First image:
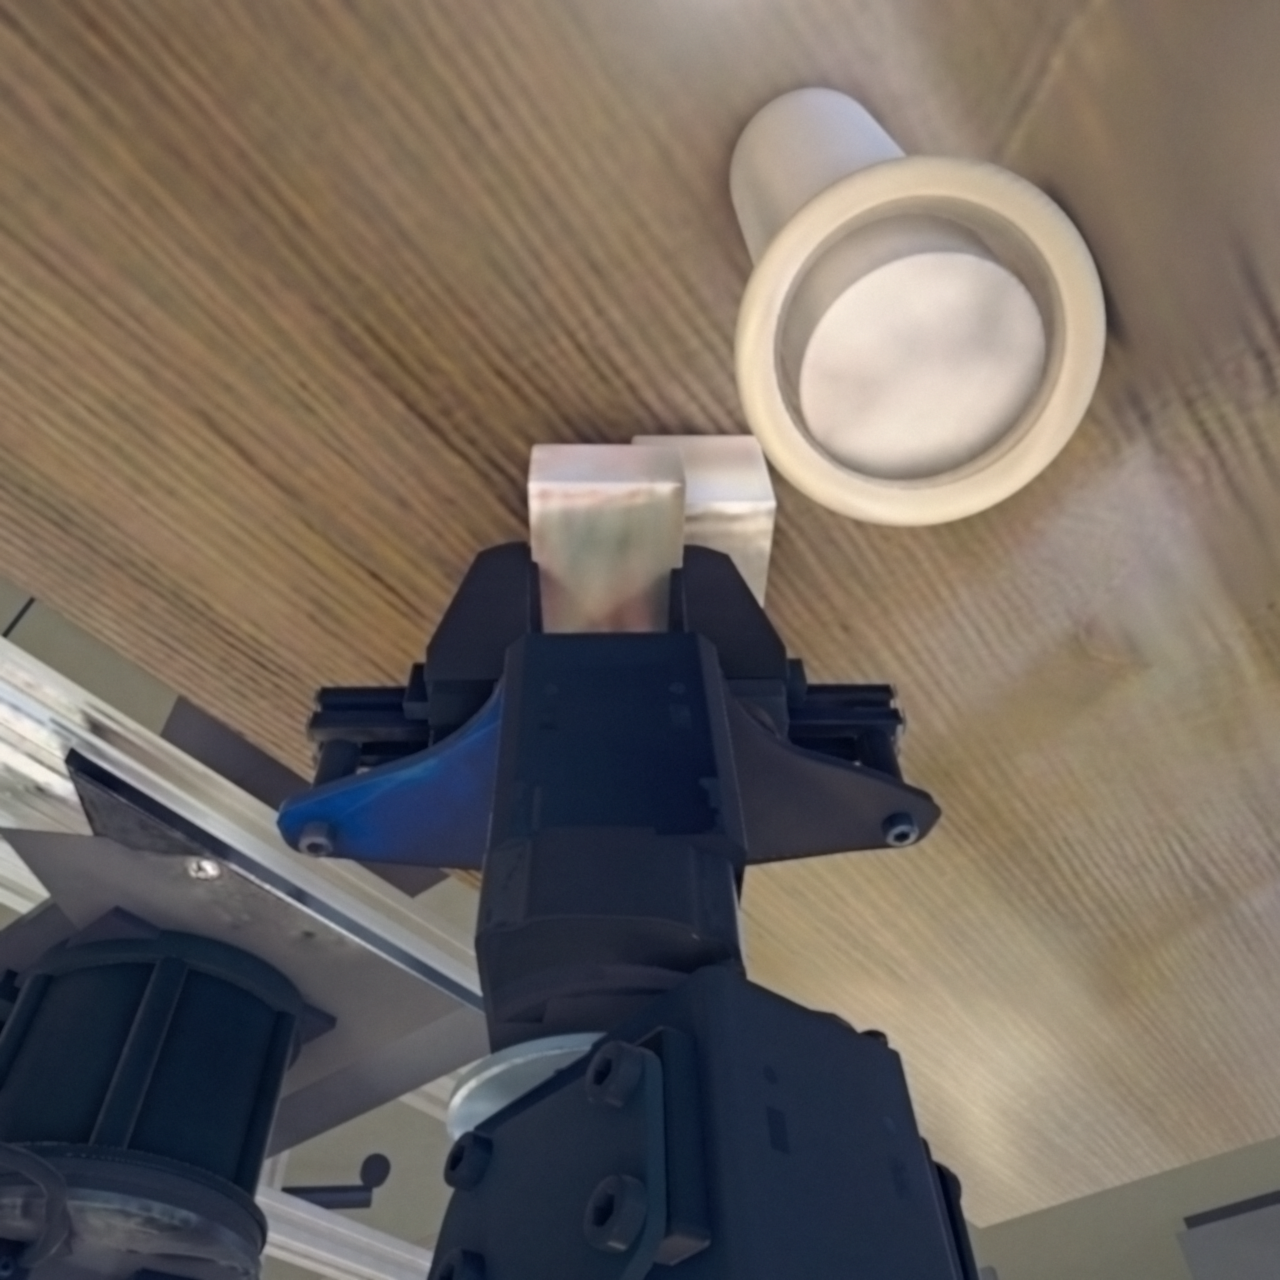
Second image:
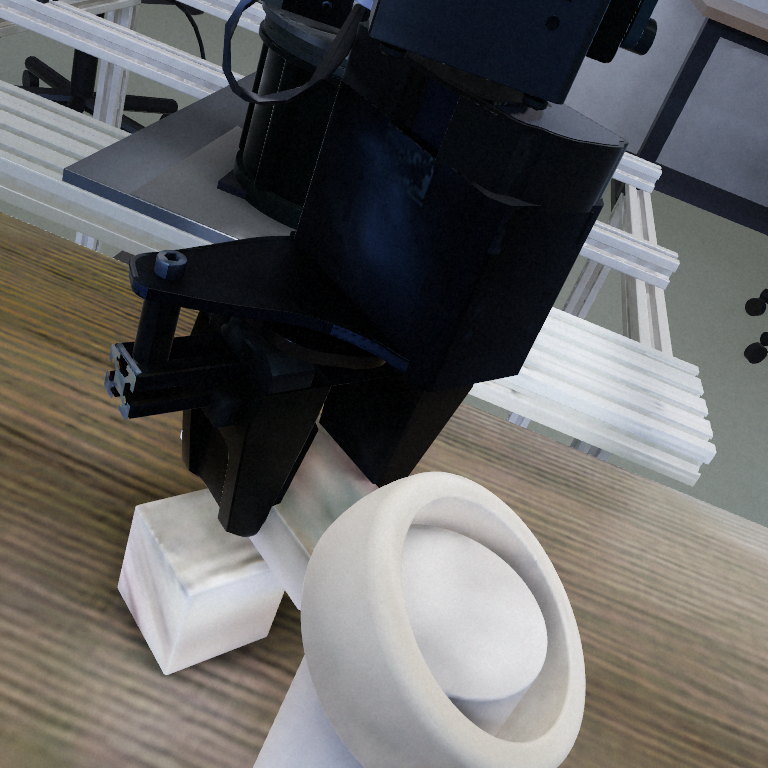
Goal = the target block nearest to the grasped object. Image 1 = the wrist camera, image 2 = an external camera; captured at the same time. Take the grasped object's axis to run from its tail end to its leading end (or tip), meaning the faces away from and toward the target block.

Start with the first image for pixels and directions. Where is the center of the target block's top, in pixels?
[702, 560]
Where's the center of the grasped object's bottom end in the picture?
[606, 570]
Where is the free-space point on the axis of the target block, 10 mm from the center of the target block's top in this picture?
[706, 588]
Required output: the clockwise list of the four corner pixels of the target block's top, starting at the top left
[635, 501], [777, 501], [763, 614], [632, 614]
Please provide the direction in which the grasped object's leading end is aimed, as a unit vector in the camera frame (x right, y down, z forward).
[-0.03, -0.63, 0.78]
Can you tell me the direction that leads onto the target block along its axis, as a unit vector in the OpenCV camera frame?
[-0.03, -0.63, 0.77]
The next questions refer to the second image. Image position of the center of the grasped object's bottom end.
[284, 504]
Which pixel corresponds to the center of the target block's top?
[217, 531]
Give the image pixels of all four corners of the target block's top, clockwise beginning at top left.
[133, 502], [241, 477], [300, 559], [189, 595]
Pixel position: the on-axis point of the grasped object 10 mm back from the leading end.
[295, 475]
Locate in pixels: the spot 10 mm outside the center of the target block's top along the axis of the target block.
[226, 500]
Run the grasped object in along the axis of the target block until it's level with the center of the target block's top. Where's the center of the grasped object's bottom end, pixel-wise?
[284, 505]
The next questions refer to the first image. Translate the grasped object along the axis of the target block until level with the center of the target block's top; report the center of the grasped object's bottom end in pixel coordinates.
[606, 569]
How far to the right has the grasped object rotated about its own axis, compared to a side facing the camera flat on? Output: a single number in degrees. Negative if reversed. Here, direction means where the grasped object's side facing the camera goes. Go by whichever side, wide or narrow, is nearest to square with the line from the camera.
1
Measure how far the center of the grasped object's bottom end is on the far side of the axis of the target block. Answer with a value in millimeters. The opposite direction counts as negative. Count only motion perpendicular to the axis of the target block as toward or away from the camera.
0.5
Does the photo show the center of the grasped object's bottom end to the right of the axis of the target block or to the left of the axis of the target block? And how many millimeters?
left, 20.1 mm
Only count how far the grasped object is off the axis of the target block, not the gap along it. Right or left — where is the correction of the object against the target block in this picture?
Right
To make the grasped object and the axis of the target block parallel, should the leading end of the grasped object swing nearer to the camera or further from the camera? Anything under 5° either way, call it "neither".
neither
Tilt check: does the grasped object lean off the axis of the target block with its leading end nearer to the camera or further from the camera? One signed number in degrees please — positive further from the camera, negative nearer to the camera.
0
